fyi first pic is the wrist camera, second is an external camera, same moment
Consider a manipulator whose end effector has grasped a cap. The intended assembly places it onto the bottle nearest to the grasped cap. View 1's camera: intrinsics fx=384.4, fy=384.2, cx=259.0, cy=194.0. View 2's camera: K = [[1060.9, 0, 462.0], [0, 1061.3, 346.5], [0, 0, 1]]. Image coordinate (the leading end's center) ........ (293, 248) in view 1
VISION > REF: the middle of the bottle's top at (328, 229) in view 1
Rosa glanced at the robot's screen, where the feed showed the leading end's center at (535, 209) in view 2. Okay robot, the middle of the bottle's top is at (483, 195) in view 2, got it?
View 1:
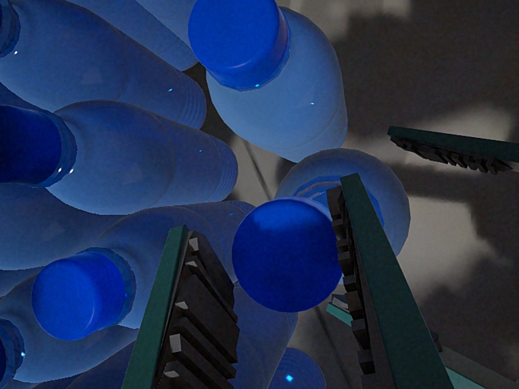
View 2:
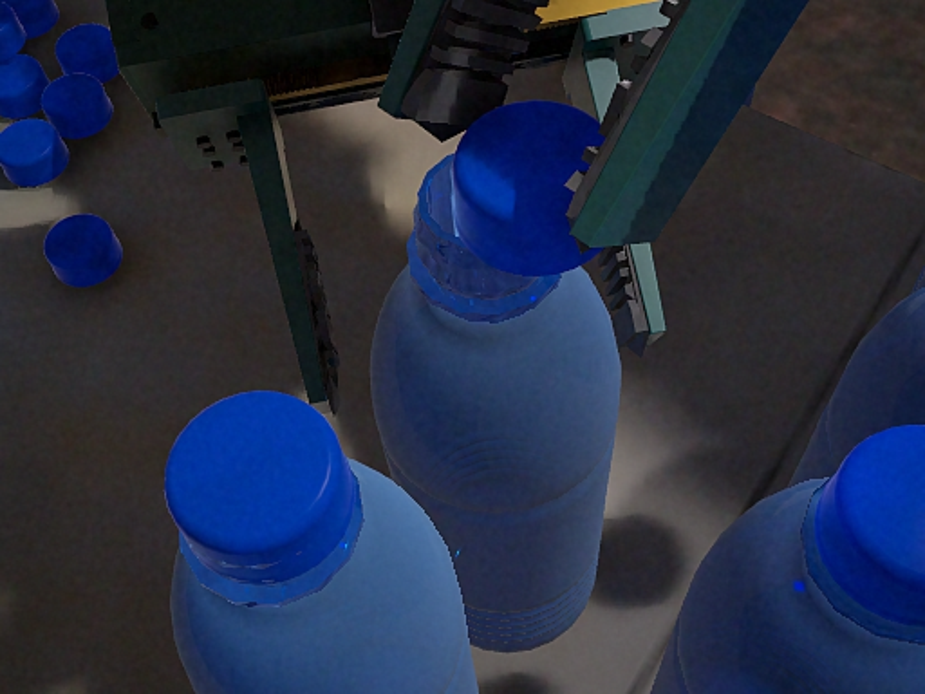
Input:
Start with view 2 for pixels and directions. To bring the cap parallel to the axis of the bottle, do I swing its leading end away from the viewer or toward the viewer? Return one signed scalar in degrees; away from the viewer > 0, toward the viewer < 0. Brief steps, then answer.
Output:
If it were straight, the cap would be seen about 39° from end-on
It's seen about 39° from end-on
Its tail end leans 39 - 39 = 0°
Final answer: 0
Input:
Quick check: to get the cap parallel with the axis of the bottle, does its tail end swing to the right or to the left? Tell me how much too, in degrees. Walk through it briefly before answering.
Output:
Leading end at (535, 209)
10 mm back along its center line: (535, 172)
If it were straight, that would be at (535, 172)
The difference has a component of 0.1 px to the right
At about 5.91 px/mm, that's 0.1 / 5.91 = 0.0 mm
Its tail end leans asin(0.0 / 10) = 0° that way
Final answer: 0°
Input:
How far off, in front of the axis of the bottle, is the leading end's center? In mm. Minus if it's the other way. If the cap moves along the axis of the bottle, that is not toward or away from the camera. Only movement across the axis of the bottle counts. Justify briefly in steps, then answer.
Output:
Leading end at (535, 209), bottle at (483, 195)
Gap along the axis ≈ 1.9 mm
Pushed straight on, it lands at (535, 216)
Its miss has a component of 22.7 px toward the viewer
Scale that way ≈ 4.3 px/mm
Offset = 22.7 / 4.3 = 5.3 mm
Final answer: 5.3
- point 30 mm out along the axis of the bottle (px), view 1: (316, 244)
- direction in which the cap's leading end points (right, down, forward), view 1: [0.25, -0.01, 0.97]
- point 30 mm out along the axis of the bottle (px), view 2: (475, 72)
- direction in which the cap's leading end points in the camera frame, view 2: [0.06, 0.53, 0.84]
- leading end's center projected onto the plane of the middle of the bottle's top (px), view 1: (294, 247)
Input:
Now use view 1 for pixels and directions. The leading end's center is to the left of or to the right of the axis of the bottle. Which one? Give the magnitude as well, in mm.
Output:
9.2 mm left
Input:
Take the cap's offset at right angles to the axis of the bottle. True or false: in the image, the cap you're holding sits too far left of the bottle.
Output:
True
